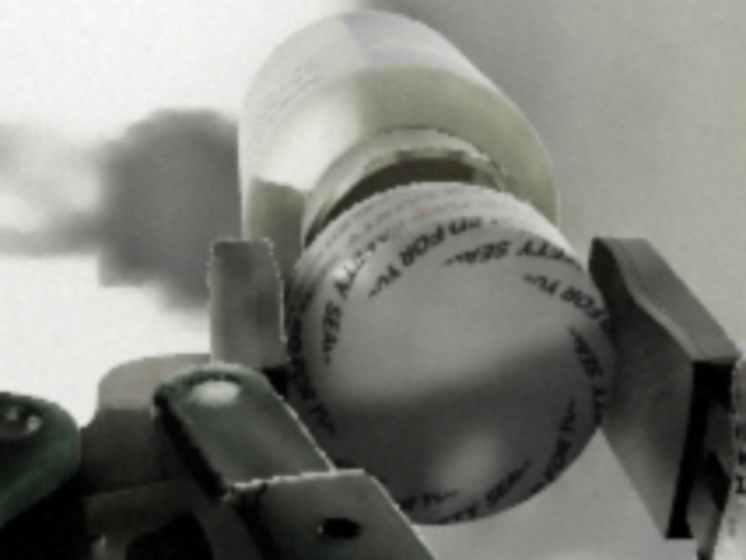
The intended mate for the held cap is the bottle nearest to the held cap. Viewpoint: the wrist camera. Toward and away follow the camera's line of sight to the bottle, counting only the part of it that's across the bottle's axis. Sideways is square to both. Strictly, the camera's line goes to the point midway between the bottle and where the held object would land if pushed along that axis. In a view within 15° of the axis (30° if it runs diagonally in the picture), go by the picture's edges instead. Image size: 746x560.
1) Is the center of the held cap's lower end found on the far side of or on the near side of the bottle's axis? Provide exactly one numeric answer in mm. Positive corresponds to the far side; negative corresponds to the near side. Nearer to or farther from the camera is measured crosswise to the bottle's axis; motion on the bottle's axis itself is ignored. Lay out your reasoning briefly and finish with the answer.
Leading end at (427, 320), bottle at (425, 271)
Gap along the axis ≈ 6.6 mm
Pushed straight on, it lands at (420, 303)
Its miss has a component of 27.1 px to the far side
Scale that way ≈ 7.16 px/mm
Offset = 27.1 / 7.16 = 3.8 mm
Answer: +3.8

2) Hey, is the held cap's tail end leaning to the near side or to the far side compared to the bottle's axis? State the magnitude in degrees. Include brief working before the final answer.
Leading end at (427, 320)
10 mm back along its center line: (441, 354)
If it were straight, that would be at (439, 349)
The difference has a component of 5.5 px to the far side
At about 7.63 px/mm, that's 5.5 / 7.63 = 0.7 mm
Its tail end leans asin(0.7 / 10) = 4° that way, so its leading end points to the near side
Answer: Far side, 4°
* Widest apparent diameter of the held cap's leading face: 293 px
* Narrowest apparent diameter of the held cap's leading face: 261 px
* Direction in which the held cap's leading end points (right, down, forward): [-0.02, -0.29, 0.96]
